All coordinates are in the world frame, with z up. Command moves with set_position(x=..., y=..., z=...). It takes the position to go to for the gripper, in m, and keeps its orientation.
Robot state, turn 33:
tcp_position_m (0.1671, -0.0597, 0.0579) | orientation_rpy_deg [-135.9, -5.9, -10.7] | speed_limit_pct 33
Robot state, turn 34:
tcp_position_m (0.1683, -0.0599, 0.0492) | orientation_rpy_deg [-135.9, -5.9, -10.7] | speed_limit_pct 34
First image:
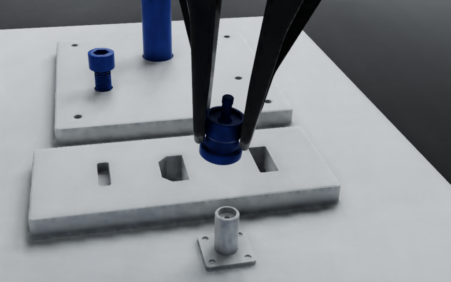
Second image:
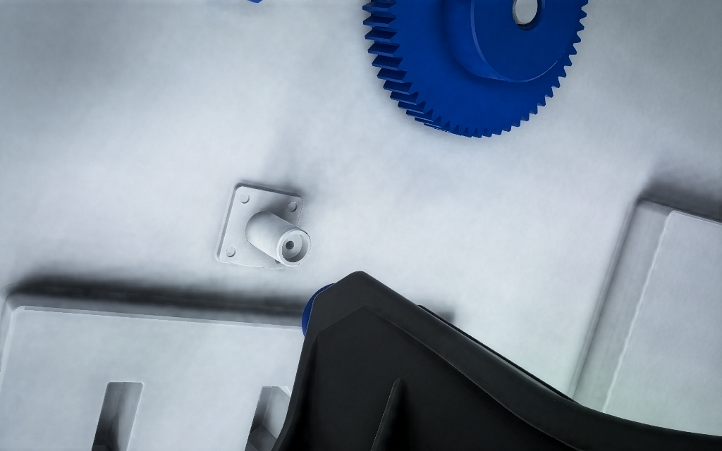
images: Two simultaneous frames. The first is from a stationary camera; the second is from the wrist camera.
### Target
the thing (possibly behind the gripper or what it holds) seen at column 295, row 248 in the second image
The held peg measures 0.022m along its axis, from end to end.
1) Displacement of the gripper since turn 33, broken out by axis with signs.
(0.0012, -0.0002, -0.0087)
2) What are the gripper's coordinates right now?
(0.1683, -0.0599, 0.0492)
